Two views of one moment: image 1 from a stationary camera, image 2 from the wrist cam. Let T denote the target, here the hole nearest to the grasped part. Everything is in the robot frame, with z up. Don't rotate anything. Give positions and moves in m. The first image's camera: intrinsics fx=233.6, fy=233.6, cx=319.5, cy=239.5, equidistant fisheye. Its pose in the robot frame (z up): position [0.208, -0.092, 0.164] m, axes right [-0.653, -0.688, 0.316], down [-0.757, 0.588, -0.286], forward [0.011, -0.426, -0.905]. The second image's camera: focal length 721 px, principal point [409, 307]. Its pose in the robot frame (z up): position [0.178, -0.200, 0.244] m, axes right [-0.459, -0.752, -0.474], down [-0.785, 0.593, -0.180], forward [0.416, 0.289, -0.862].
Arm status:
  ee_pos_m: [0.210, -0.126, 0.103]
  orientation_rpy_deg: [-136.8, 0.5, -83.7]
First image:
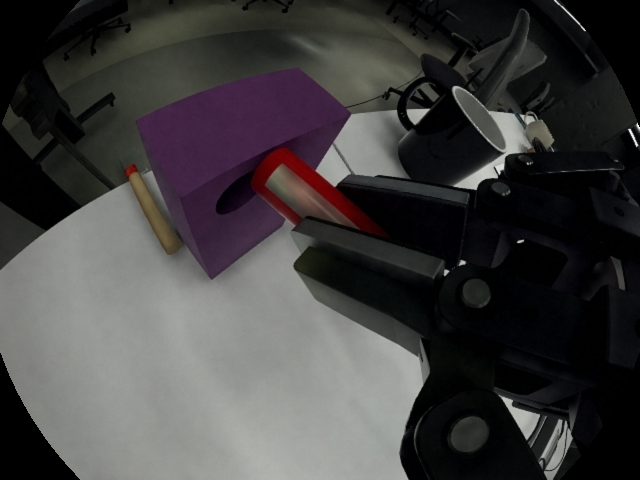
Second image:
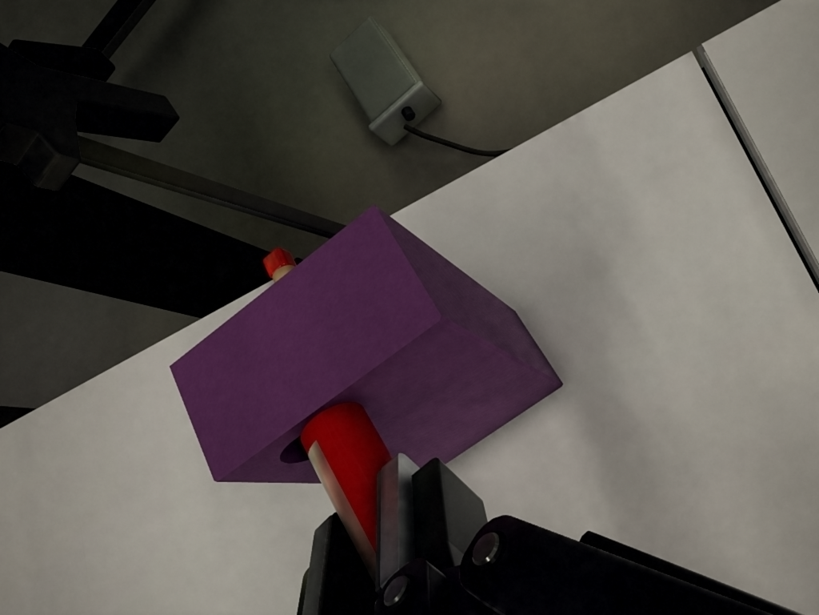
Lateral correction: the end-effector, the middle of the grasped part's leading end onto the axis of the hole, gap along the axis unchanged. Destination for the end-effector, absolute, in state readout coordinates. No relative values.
[0.210, -0.117, 0.096]
